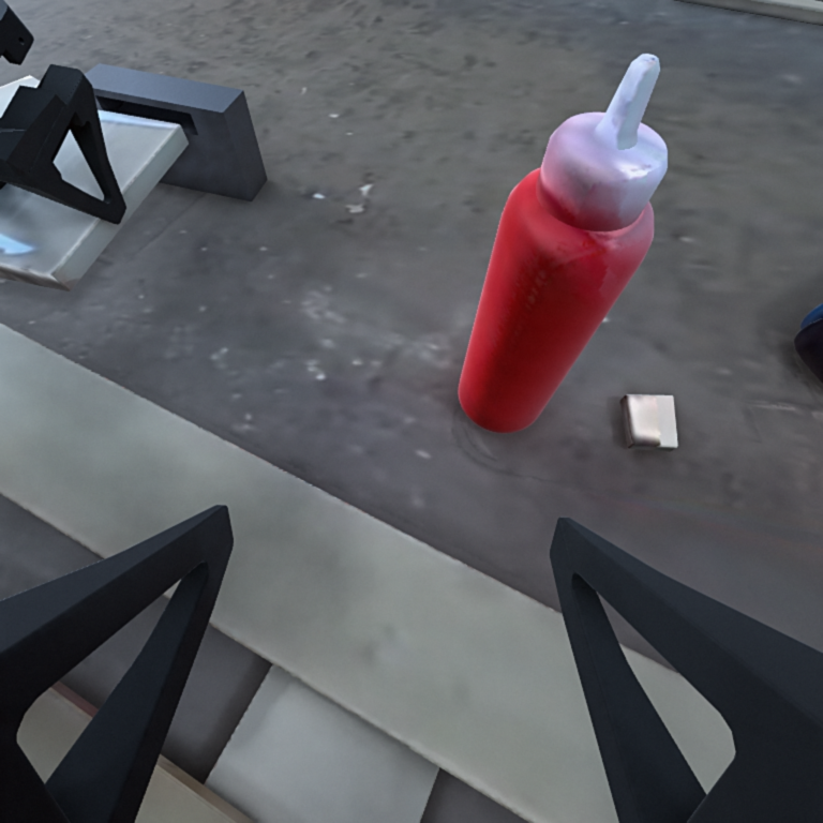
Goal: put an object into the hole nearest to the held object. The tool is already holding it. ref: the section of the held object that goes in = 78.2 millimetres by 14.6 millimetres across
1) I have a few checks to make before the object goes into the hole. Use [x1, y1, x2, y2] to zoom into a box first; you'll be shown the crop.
[0, 0, 330, 330]
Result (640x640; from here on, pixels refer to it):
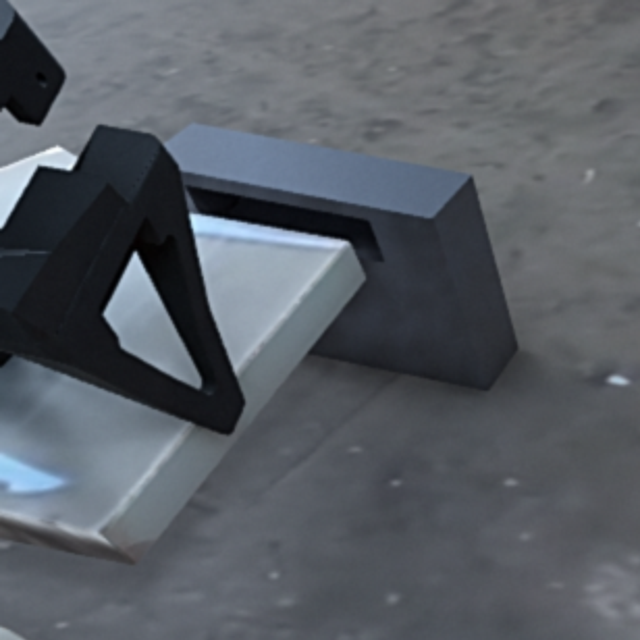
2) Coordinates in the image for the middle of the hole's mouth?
(285, 224)
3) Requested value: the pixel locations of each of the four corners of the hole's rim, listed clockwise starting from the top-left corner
(183, 184), (369, 220), (385, 262), (207, 228)
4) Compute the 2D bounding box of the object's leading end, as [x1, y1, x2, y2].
[165, 205, 368, 279]
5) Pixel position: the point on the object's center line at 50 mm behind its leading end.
(197, 322)
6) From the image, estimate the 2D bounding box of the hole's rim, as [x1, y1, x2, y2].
[183, 184, 385, 262]
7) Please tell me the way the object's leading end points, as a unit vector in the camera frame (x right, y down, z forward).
[0.24, -0.87, 0.42]
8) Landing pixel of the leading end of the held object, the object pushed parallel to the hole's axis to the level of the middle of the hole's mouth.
(286, 225)
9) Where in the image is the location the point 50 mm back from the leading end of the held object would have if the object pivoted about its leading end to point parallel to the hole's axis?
(191, 313)
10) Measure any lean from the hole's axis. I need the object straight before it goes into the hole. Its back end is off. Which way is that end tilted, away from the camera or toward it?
Away from the camera.
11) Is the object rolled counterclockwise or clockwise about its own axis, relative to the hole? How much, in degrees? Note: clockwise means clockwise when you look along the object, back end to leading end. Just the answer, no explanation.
0°
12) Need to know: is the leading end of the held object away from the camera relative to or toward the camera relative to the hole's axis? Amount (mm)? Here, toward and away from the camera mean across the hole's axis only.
away, 0.2 mm
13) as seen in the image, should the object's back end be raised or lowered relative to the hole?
it should be raised.
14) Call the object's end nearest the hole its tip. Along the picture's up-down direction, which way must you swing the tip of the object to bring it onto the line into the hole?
Downward
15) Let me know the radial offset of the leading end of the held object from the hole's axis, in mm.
0.5 mm
